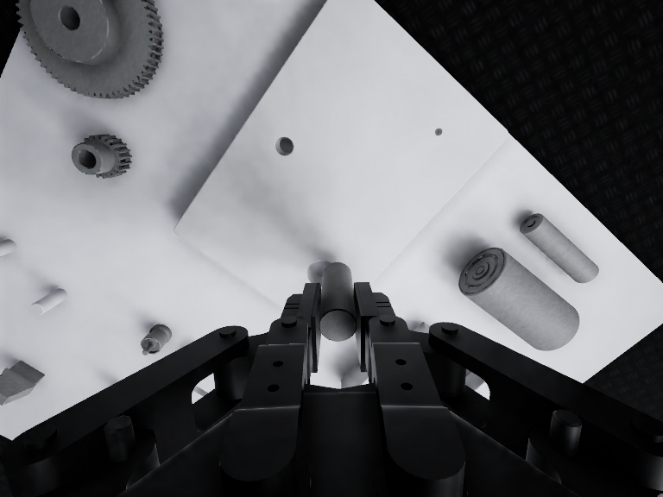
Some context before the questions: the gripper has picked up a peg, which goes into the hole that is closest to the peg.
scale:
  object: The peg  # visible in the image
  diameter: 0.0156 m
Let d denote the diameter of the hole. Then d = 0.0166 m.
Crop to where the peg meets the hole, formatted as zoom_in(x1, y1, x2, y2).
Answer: zoom_in(250, 220, 380, 350)
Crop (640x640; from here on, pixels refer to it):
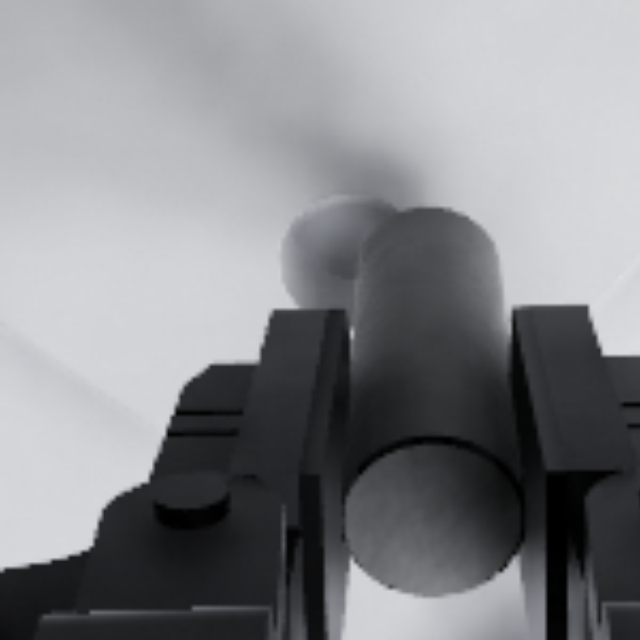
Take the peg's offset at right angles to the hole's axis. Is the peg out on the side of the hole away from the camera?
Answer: No
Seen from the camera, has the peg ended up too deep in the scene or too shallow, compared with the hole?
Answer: Too shallow
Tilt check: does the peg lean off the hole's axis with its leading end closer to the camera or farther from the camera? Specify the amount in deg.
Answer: 0°
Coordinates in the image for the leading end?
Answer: (429, 270)
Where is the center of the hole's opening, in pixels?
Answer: (352, 263)
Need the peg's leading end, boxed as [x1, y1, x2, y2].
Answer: [357, 204, 500, 334]
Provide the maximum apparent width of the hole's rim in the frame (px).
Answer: 146 px
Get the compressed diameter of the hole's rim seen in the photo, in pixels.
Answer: 132 px
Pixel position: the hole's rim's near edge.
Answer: (355, 195)
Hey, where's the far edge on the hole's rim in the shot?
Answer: (349, 329)
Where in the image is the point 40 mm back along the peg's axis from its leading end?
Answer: (431, 463)
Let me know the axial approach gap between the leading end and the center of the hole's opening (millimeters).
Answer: 10 mm
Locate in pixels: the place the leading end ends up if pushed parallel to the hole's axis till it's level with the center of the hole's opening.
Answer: (429, 233)
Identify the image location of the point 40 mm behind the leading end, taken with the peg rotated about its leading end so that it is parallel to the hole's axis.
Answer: (428, 461)
